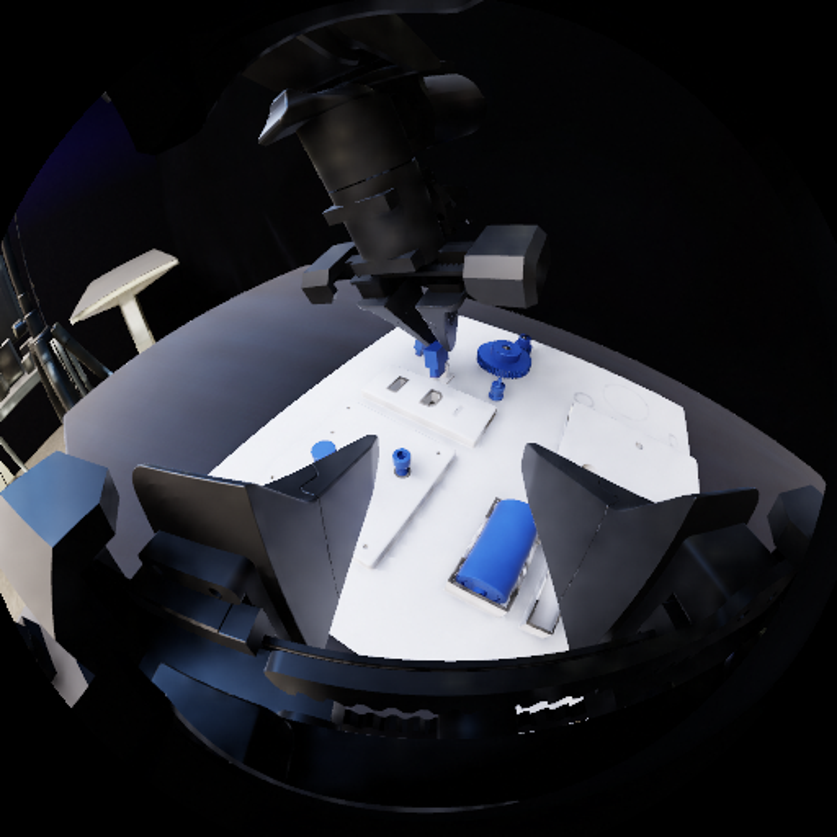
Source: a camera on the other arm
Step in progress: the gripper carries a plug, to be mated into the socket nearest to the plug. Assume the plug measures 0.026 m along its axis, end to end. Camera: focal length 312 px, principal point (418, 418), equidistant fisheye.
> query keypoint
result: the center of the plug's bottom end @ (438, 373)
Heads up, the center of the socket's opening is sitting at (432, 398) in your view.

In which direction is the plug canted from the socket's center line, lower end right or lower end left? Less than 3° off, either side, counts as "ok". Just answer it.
right
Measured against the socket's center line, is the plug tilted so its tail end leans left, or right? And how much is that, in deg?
left, 10°
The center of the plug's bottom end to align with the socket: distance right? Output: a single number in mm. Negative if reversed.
-4
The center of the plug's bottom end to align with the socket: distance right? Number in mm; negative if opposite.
-4
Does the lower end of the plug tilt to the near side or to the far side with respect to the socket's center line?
near side
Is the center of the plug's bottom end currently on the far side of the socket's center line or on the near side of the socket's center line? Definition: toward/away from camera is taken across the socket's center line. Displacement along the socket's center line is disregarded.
far side
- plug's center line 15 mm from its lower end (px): (436, 358)
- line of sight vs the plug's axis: 62°
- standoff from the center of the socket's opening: 22 mm
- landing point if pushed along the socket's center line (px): (437, 393)
